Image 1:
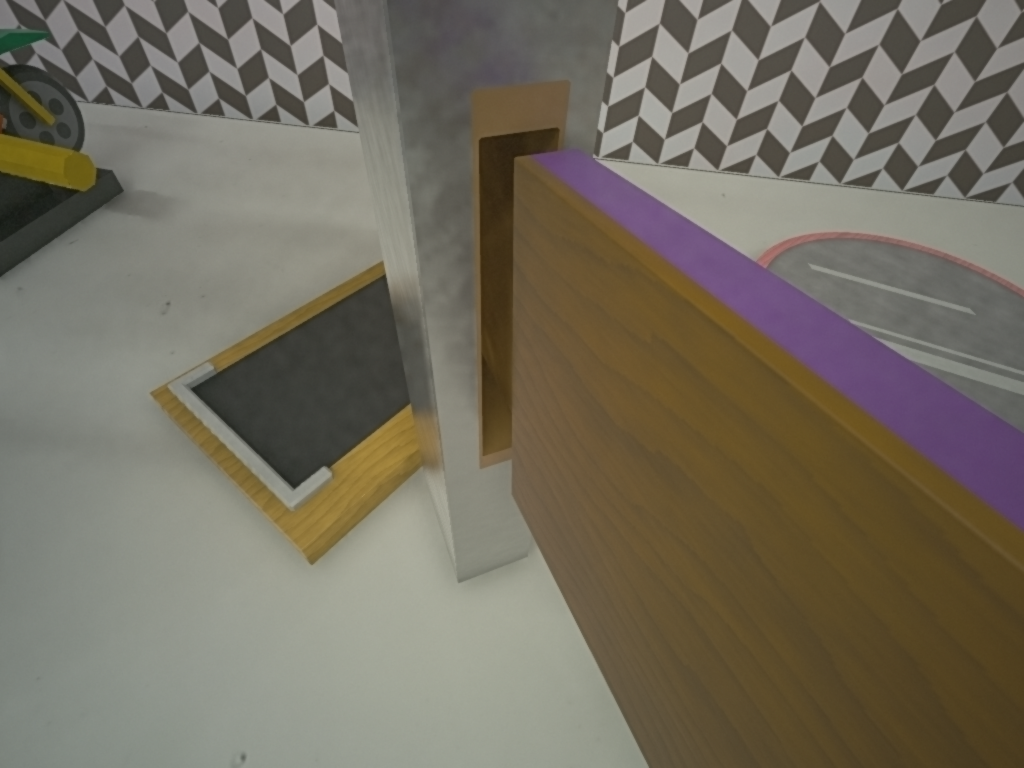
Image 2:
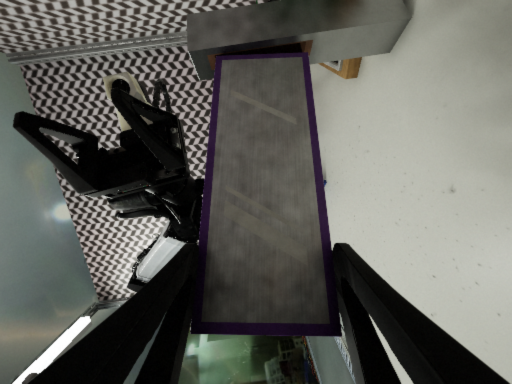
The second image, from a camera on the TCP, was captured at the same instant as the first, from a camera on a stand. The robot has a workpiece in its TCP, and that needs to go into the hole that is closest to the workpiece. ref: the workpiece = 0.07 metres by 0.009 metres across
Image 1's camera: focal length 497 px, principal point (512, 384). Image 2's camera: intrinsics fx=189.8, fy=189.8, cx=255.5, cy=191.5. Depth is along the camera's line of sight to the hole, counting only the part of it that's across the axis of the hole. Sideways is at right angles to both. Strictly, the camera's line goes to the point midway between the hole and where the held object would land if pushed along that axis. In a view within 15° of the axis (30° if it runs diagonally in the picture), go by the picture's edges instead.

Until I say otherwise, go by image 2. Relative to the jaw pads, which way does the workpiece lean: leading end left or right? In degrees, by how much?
0°
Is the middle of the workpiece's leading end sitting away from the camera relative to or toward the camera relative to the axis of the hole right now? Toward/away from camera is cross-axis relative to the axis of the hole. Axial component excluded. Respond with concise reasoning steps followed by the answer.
Image 2: leading end at (261, 59), hole at (260, 55)
Image 1: leading end at (535, 365), hole at (510, 339)
Let g be the gap along the axis, d the offset away from image 2's camera, and s the offset to the right in image 2
s ≈ 0.6 mm
In image 2 it looks 2.8 mm out along the axis: 0.61 g + 0.8 d = 2.8
In image 1 it looks 6.1 mm out along the axis: 0.76 g - 0.16 d + 0.63 s = 6.1
Solving: g = 7.1 mm, d = -1.9 mm
=> toward
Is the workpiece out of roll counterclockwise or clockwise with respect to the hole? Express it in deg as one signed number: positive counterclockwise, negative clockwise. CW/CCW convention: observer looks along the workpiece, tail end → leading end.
-1
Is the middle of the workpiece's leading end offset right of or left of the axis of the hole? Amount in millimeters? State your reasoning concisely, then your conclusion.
Leading end at (261, 59), hole at (260, 55)
Gap along the axis ≈ 7.1 mm
Pushed straight in, it lands at (260, 53)
Its miss has a component of 0.7 px right
Scale that way ≈ 1.28 px/mm
Offset = 0.7 / 1.28 = 0.5 mm
=> right, 0.5 mm
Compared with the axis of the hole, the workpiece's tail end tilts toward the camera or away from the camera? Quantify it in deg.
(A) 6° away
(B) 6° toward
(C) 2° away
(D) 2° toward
D
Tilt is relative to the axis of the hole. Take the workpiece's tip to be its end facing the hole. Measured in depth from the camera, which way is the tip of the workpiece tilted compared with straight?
Away from the camera
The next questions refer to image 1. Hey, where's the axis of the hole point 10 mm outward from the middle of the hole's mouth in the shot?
(532, 379)
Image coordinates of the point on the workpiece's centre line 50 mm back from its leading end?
(739, 655)
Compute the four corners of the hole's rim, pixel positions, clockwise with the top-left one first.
(478, 137), (560, 126), (526, 442), (482, 456)
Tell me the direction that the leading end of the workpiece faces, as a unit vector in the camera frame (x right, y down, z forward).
[-0.39, -0.63, 0.68]
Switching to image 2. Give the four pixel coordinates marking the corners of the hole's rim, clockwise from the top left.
(214, 55), (306, 41), (303, 55), (217, 68)
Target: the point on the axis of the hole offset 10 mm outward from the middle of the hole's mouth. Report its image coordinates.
(261, 64)
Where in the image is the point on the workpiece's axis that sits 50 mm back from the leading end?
(262, 111)
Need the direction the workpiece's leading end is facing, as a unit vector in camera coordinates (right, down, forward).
[0.00, -0.95, 0.32]
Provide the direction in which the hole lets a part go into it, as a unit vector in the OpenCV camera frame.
[-0.12, -0.94, 0.30]
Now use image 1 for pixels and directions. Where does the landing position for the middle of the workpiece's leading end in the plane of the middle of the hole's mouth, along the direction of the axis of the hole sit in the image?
(519, 338)
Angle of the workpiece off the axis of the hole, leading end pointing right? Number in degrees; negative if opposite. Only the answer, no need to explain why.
-4
